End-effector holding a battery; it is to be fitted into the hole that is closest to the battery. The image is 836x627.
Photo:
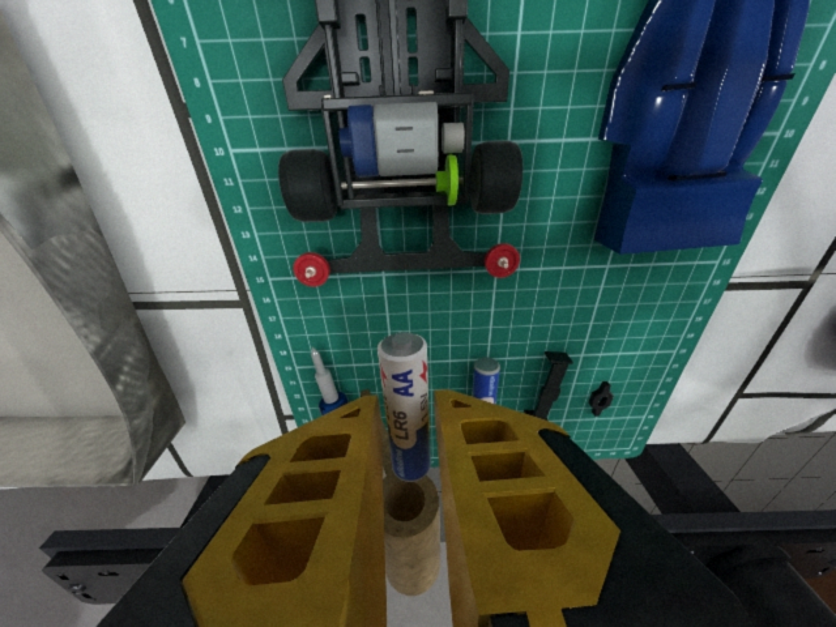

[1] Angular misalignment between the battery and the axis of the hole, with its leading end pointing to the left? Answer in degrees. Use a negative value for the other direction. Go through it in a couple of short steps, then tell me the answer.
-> Leading end at [411, 465]
50 mm back along its center line: [401, 341]
If it were straight, that would be at [400, 343]
The difference has a component of 2.0 px to the right
At about 3.93 px/mm, that's 2.0 / 3.93 = 0.5 mm
Its back end leans asin(0.5 / 50) = 1° that way, so its leading end points to the left
=> 1
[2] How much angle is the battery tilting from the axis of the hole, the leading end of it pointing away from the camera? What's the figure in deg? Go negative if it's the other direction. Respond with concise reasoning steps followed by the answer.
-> Leading end at [411, 465]
50 mm back along its center line: [401, 341]
If it were straight, that would be at [400, 343]
The difference has a component of 1.8 px further from the camera
At about 2.27 px/mm, that's 1.8 / 2.27 = 0.8 mm
Its back end leans asin(0.8 / 50) = 1° that way, so its leading end points nearer to the camera
=> -1
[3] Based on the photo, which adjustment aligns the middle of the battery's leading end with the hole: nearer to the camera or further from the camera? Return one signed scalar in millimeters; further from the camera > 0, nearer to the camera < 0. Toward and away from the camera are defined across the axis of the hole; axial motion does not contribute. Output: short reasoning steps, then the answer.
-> Leading end at [411, 465], hole at [405, 499]
Gap along the axis ≈ 23.3 mm
Pushed straight in, it lands at [415, 504]
Its miss has a component of 5.8 px nearer to the camera
Scale that way ≈ 2.73 px/mm
Offset = 5.8 / 2.73 = 2.1 mm
=> 2.1
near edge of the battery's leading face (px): [413, 483]
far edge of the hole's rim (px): [403, 480]
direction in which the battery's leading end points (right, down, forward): [0.04, 0.87, 0.48]
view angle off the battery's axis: 35 deg
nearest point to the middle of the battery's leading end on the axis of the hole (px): [400, 461]
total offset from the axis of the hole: 4.1 mm
